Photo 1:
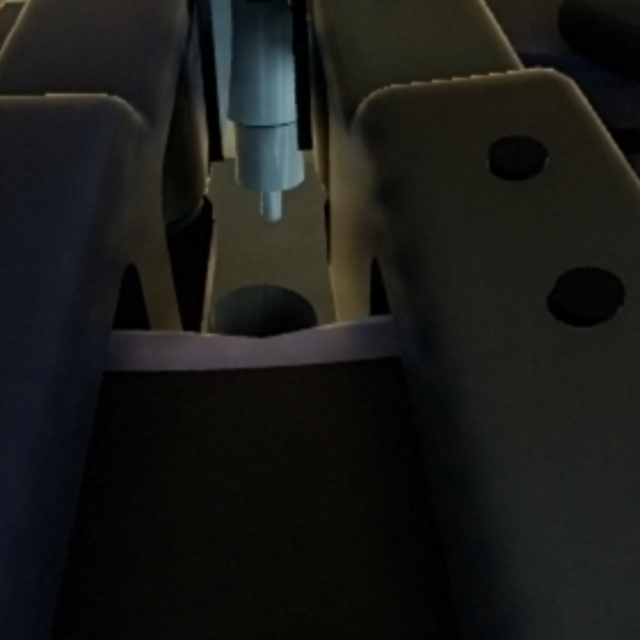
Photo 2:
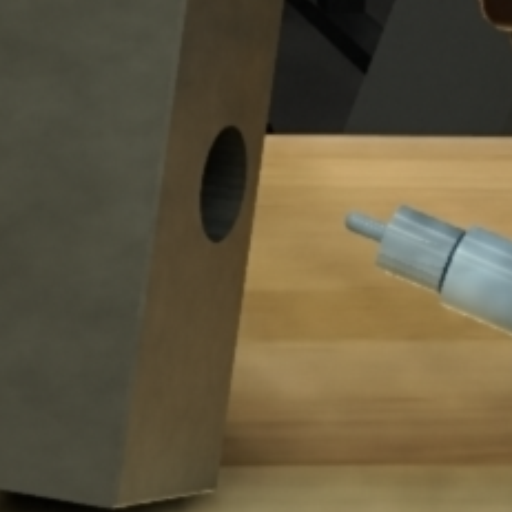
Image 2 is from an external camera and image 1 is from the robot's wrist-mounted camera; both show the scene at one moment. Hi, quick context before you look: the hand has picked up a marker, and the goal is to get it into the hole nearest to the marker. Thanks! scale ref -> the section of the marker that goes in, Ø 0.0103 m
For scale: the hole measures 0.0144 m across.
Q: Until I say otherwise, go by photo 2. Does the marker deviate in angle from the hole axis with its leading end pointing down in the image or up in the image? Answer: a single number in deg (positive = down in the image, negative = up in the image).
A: -14

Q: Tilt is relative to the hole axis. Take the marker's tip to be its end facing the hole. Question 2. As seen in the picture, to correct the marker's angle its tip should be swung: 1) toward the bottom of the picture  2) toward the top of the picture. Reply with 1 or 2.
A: 1

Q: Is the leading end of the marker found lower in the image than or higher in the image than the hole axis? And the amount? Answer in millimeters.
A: 2 mm lower

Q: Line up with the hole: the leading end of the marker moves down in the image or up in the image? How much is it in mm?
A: 2 mm up

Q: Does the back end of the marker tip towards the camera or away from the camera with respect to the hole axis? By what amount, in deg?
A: 7 degrees away

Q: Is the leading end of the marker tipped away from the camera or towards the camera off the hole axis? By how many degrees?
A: 7 degrees towards
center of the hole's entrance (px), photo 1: (264, 319)
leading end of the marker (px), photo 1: (271, 221)
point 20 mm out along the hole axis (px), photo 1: (273, 207)
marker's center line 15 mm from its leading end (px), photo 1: (266, 110)
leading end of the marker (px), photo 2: (345, 218)
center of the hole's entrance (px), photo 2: (223, 184)
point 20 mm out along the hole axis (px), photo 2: (378, 206)
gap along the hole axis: 16 mm
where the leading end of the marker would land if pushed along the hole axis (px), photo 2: (221, 200)
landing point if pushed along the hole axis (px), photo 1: (264, 309)
